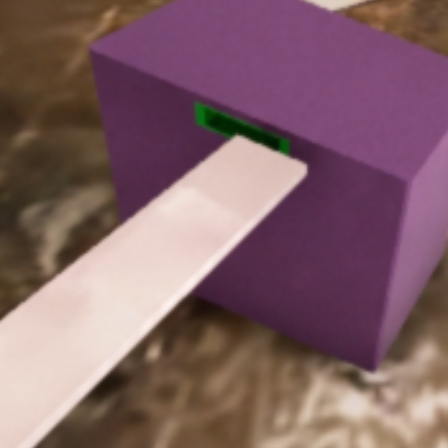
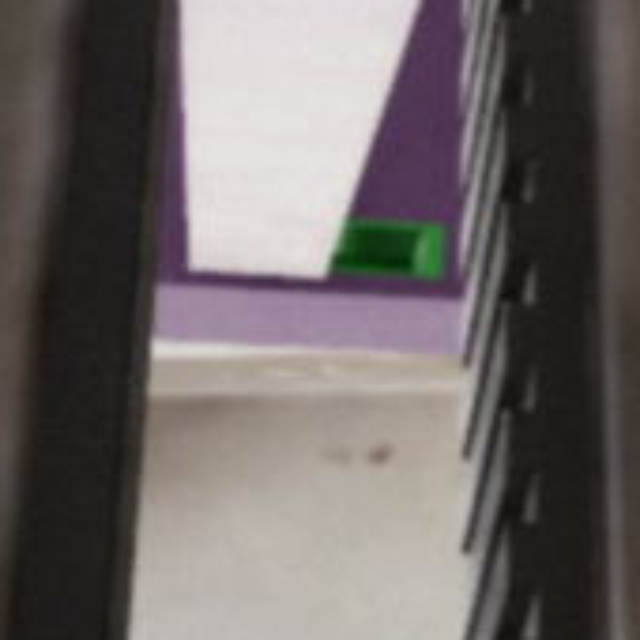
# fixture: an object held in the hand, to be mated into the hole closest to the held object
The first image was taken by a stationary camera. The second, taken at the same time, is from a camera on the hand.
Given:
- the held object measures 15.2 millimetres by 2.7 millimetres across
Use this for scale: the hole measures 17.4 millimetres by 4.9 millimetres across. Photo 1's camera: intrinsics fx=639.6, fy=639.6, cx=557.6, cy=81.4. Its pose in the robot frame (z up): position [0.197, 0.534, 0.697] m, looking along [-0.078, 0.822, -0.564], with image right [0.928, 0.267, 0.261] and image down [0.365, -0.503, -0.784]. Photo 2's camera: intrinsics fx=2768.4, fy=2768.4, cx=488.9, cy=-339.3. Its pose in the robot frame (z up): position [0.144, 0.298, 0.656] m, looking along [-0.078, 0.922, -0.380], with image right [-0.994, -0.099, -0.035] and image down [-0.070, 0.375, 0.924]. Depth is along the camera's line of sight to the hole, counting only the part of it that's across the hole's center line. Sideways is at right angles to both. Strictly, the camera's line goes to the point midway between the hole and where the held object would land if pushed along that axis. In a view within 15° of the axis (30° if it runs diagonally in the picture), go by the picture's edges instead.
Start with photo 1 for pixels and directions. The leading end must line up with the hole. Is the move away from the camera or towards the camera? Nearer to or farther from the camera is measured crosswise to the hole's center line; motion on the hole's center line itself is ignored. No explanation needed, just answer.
away
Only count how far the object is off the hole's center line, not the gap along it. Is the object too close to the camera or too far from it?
Too close
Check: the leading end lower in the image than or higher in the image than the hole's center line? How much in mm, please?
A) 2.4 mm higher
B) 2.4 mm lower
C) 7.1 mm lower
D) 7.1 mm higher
C
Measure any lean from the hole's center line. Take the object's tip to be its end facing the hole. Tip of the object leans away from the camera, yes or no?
Yes
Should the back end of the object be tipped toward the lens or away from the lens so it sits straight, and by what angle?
Away from the lens, 2°
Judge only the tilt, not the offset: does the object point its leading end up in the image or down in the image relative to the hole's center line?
down
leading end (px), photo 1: (271, 154)
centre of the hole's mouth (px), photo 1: (242, 132)
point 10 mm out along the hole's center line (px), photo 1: (207, 161)
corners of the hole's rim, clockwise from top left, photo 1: (204, 107), (280, 139), (279, 156), (205, 125)
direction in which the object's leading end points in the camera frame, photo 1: [0.25, -0.46, 0.85]
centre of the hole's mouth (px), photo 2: (349, 246)
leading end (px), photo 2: (258, 261)
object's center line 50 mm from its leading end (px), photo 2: (267, 195)
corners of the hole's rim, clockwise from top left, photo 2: (275, 221), (425, 229), (423, 271), (272, 263)
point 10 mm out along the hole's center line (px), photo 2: (353, 230)
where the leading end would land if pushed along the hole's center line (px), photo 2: (257, 269)
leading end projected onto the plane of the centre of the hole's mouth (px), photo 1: (287, 139)
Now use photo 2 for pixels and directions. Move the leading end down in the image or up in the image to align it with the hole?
up
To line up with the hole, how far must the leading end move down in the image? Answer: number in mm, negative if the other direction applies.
-2.8
